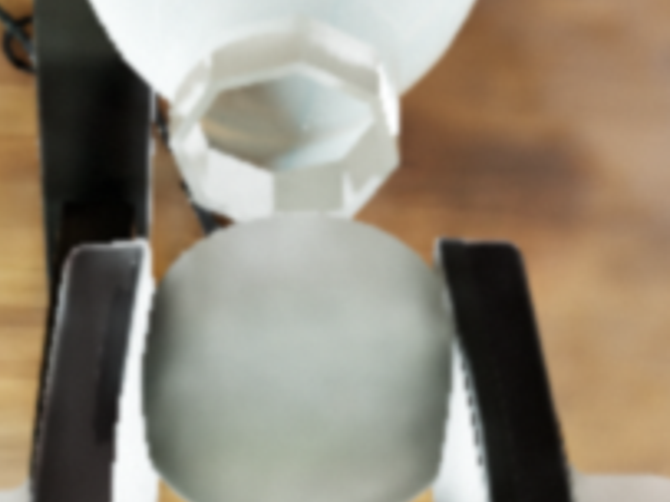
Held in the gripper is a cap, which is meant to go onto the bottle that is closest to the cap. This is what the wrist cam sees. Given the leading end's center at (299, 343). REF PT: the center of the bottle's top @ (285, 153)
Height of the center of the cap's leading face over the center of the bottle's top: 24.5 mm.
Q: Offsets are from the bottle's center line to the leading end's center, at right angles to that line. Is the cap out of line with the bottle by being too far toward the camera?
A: No
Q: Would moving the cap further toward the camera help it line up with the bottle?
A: Yes
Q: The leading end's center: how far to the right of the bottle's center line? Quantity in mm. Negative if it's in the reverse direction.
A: 0.8
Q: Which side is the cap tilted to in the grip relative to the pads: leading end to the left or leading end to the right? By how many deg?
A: 0 degrees
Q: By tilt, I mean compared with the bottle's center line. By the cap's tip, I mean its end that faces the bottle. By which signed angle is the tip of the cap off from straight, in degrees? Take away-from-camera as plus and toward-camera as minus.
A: +13°
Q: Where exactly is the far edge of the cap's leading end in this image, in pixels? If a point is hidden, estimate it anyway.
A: (303, 458)
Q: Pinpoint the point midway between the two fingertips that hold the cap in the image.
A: (297, 320)
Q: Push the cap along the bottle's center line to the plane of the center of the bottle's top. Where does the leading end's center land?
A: (292, 164)
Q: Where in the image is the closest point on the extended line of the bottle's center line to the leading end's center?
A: (290, 332)
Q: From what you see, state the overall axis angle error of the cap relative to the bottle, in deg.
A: 13
